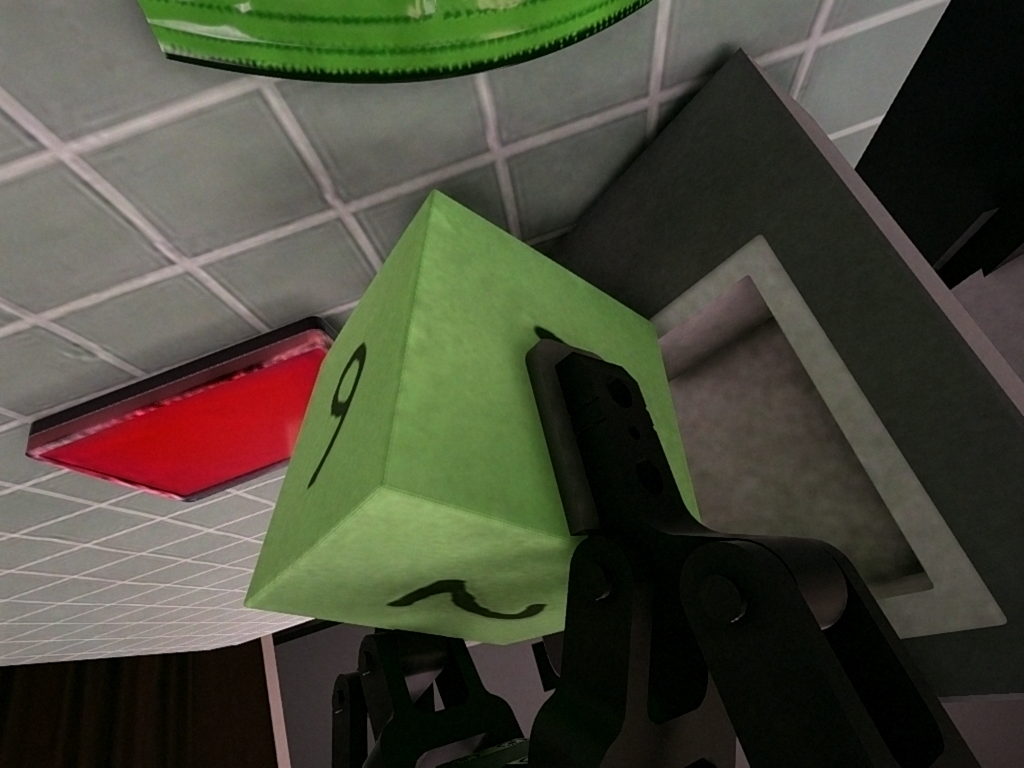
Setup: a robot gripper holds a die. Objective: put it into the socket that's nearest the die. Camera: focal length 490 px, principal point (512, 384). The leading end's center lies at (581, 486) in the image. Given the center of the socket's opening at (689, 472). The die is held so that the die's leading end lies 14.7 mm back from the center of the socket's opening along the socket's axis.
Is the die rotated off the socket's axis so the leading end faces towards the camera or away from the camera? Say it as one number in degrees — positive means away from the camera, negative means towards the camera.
-4

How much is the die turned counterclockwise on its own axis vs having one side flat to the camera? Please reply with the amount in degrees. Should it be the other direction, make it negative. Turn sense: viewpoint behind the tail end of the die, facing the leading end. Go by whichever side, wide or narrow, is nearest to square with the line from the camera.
+35

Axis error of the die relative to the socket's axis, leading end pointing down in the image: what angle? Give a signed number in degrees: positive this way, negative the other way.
+19

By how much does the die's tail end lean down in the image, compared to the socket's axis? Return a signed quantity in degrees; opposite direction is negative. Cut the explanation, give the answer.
-19

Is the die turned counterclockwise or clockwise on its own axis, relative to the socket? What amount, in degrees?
counterclockwise, 1°

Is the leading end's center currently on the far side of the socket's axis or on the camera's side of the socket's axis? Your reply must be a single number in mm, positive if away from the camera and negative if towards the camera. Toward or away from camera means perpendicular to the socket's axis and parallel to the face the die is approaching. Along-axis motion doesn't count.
+25.3

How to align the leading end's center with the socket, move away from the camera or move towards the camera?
towards

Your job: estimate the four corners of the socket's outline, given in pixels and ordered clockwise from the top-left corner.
(560, 409), (750, 273), (936, 590), (637, 643)

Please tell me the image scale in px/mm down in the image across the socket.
3.9

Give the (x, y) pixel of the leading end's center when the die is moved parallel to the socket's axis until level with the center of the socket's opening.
(616, 483)

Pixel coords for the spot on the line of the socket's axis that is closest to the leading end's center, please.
(655, 474)

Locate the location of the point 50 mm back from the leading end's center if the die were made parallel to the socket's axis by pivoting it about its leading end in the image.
(423, 500)
